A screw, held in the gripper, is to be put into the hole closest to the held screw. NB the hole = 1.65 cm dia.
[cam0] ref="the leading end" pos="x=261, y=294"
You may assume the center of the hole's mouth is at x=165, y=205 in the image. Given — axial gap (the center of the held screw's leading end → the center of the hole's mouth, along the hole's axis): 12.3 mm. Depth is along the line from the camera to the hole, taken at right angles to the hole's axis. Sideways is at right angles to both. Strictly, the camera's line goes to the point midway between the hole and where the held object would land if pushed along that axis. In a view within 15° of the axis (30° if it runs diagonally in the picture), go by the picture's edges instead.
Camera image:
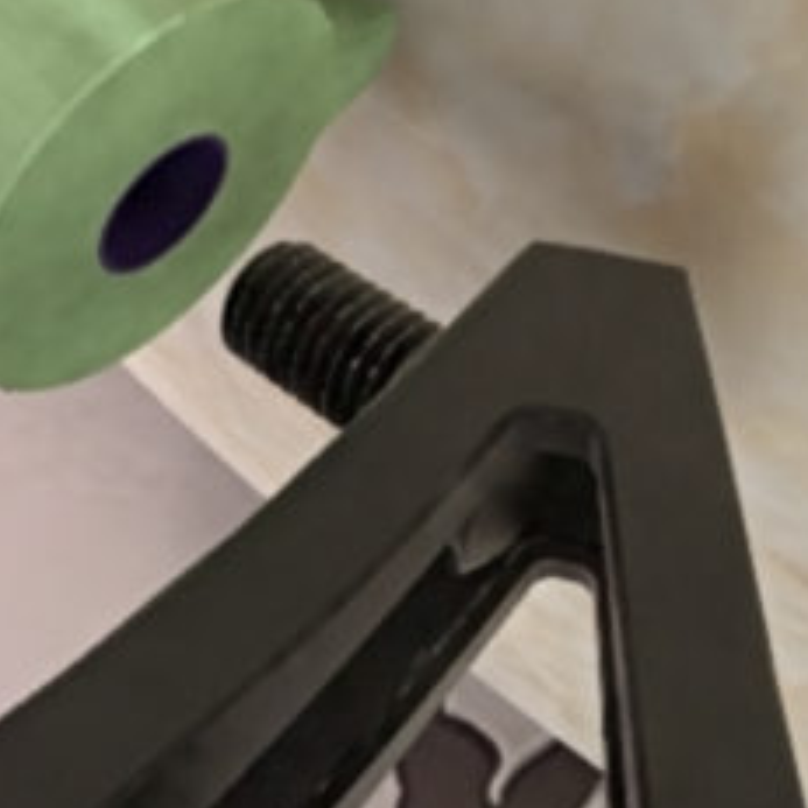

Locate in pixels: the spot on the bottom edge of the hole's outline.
x=111, y=265

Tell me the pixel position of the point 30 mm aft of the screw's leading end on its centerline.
x=500, y=450

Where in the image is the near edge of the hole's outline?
x=138, y=180

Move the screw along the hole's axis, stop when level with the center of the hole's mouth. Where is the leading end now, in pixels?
x=177, y=221

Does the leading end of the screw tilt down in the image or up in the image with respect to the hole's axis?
down

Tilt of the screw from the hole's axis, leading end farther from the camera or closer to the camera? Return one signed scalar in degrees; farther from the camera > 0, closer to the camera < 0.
13

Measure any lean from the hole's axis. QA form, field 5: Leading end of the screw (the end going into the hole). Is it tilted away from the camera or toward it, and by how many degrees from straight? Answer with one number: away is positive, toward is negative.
13°

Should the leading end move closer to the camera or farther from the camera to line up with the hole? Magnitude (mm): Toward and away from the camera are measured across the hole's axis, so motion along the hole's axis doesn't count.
closer, 4.8 mm

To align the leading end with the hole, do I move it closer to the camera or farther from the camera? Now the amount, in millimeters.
closer, 4.8 mm
